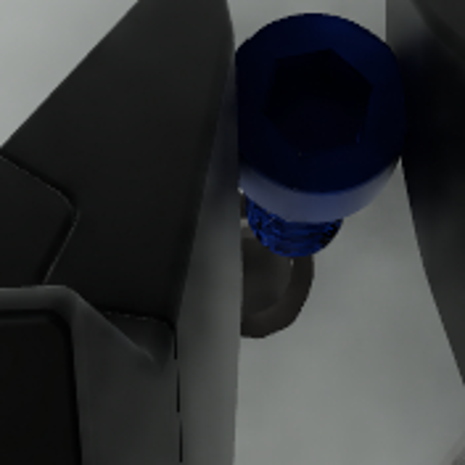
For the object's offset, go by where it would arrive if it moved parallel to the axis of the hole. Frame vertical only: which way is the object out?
Toward the top
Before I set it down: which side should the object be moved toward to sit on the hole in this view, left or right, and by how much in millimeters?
Left, 5 millimeters
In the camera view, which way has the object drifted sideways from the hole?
To the right
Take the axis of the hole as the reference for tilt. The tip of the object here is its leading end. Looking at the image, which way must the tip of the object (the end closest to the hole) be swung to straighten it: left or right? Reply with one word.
right
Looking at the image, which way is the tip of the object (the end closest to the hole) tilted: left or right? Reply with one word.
left
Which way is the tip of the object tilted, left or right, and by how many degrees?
Left, 5 degrees
